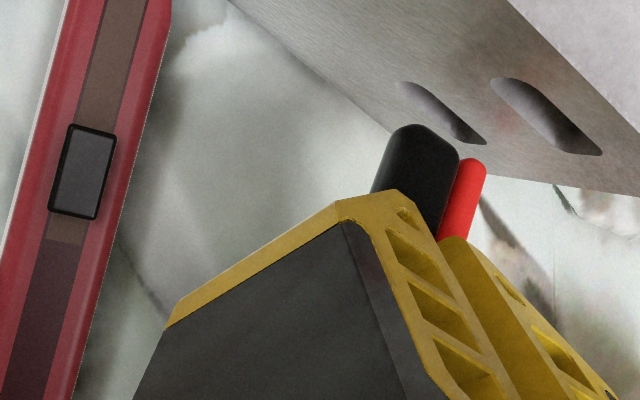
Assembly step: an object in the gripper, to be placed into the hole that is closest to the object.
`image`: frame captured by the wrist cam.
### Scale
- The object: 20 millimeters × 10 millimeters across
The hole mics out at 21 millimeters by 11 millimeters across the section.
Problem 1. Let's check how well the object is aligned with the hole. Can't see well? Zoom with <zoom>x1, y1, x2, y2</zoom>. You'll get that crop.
<zoom>380, 30, 580, 230</zoom>
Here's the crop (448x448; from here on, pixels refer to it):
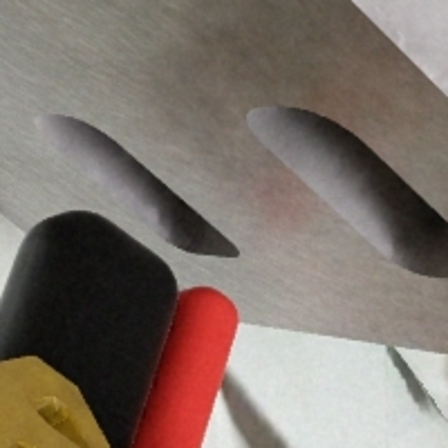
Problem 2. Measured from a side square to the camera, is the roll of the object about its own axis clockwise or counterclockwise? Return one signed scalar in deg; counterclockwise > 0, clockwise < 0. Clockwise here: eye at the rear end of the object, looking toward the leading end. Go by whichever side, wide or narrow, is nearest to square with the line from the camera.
-35
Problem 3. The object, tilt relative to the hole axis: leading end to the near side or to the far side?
far side
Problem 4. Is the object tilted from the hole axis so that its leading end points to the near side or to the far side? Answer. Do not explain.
far side
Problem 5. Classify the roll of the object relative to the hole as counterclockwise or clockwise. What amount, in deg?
0 degrees
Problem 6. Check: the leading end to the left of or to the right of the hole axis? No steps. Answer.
right
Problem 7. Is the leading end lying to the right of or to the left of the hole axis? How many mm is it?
right, 4 mm
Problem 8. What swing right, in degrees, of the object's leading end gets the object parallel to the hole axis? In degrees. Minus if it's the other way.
12
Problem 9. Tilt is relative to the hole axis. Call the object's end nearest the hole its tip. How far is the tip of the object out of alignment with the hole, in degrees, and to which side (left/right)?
12 degrees, left
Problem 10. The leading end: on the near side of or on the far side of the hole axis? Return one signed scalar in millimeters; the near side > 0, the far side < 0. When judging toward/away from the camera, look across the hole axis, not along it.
1
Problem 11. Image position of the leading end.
(138, 258)
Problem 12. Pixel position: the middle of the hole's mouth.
(133, 187)
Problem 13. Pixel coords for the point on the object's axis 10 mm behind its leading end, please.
(104, 359)
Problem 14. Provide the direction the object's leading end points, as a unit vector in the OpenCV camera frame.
[0.34, -0.87, 0.36]
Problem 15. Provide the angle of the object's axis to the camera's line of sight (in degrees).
62 degrees
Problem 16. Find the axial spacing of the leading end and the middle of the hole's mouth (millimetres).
5 mm
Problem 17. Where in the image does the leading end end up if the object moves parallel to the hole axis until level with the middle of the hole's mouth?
(171, 206)
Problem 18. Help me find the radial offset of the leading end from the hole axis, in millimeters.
4 mm
